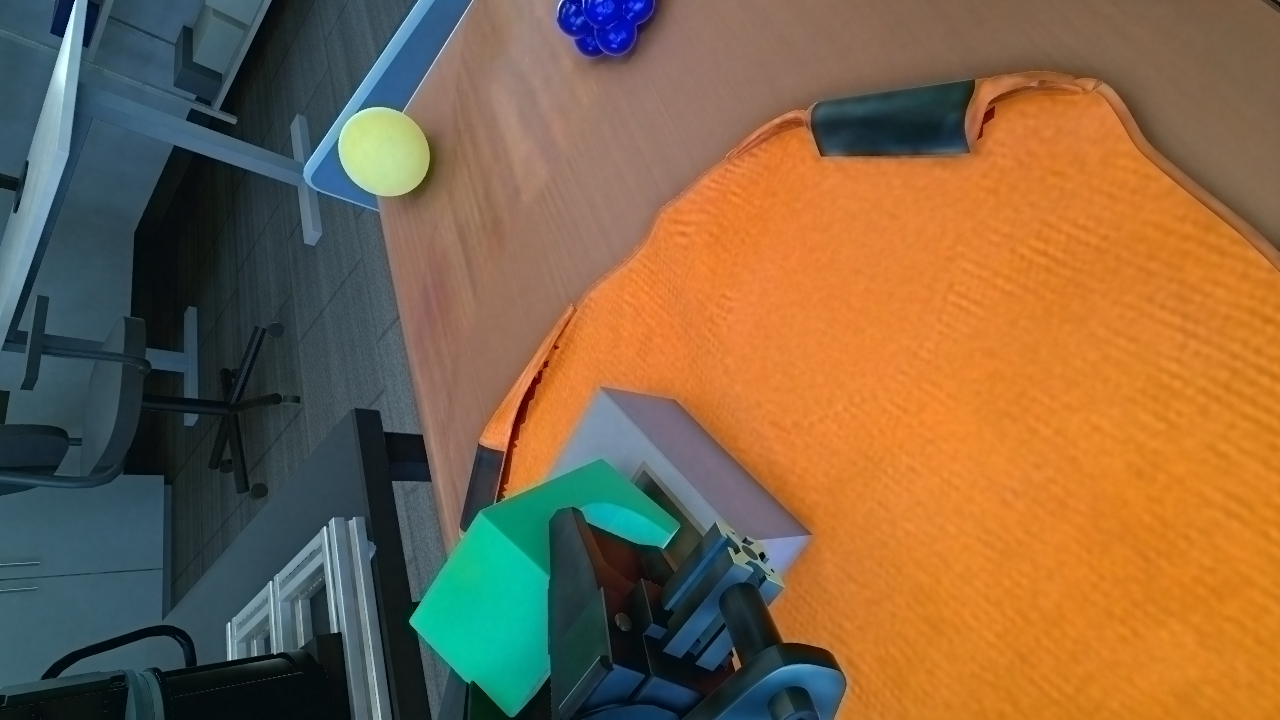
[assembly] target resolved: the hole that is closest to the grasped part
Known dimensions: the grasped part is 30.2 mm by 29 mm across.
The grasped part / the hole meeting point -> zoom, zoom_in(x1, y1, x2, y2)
zoom_in(350, 280, 790, 720)
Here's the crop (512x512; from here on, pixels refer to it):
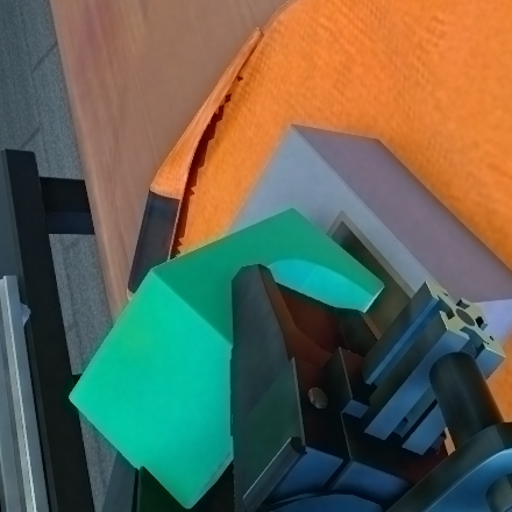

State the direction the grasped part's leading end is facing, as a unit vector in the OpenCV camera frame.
[0.34, -0.03, 0.94]

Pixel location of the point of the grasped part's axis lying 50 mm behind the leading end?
(196, 370)

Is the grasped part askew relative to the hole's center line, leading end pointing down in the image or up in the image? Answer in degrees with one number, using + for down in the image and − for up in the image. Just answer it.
-15

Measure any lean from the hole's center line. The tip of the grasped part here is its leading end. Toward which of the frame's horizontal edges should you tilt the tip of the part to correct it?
Toward the bottom edge

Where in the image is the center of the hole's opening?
(345, 307)

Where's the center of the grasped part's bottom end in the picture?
(304, 292)

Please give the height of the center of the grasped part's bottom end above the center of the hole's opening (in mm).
10.0 mm

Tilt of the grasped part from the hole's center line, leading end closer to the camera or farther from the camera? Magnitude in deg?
farther, 19°

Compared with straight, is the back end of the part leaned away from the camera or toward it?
Toward the camera

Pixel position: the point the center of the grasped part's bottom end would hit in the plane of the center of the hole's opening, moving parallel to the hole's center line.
(332, 290)

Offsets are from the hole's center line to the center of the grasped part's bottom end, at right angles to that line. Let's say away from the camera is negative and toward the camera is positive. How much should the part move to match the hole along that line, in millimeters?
+3.9 mm

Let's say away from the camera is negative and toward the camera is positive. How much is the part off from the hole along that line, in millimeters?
-3.9 mm
